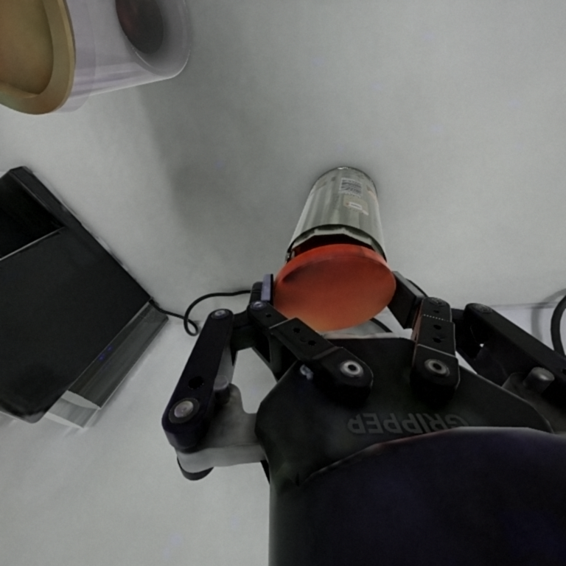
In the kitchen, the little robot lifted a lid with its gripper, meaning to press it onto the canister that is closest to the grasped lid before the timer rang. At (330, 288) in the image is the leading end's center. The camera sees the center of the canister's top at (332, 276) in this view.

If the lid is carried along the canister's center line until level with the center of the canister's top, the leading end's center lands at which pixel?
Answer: (331, 276)
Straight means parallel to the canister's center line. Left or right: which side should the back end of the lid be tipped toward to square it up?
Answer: Left
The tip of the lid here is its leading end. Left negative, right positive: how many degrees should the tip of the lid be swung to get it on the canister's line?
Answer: 15°
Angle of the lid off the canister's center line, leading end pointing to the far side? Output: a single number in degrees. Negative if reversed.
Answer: -7
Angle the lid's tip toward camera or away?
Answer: away
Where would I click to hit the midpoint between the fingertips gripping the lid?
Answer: (325, 279)
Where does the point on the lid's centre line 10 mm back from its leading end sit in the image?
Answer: (332, 301)
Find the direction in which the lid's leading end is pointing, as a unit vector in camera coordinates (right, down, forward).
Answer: [-0.03, -0.75, 0.66]
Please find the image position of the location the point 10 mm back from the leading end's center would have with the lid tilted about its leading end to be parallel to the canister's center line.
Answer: (328, 299)
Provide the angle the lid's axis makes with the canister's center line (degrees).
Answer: 17°
